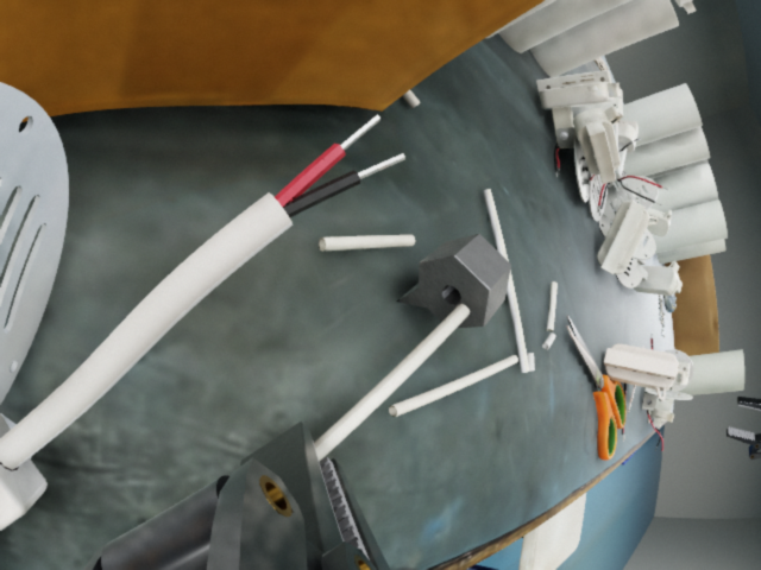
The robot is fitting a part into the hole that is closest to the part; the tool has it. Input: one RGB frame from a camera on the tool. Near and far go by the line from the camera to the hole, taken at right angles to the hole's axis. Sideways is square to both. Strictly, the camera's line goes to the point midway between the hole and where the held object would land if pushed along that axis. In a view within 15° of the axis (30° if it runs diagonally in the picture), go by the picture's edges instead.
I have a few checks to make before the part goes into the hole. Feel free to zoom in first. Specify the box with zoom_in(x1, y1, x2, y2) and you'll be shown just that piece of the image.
zoom_in(390, 250, 510, 370)
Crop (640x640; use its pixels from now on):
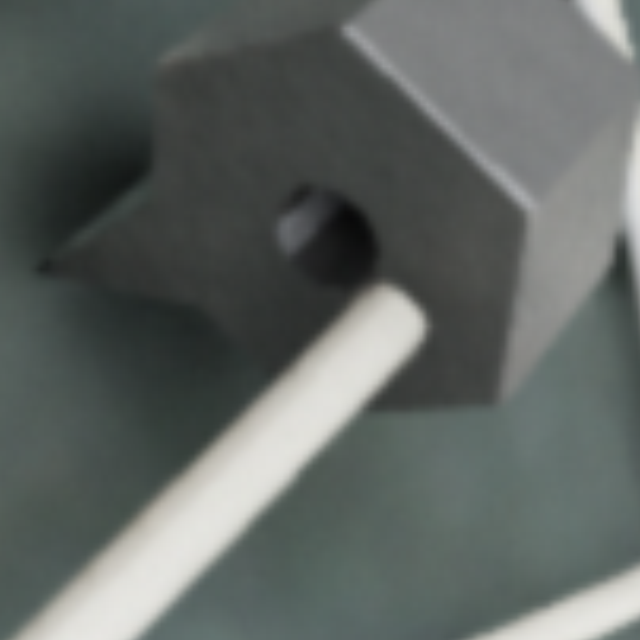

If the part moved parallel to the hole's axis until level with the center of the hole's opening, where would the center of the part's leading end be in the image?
[404, 303]

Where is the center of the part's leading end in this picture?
[395, 314]

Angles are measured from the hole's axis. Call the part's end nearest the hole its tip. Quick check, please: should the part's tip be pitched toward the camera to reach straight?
No

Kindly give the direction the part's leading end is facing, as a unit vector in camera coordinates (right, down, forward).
[0.69, -0.56, 0.46]

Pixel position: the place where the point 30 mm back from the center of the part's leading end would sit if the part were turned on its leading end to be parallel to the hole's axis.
[156, 573]

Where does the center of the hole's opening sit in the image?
[326, 237]

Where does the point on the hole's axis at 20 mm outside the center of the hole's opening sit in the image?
[171, 392]

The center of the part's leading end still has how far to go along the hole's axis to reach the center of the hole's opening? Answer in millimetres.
1 mm

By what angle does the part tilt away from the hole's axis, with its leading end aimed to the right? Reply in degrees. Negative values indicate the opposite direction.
+1.1
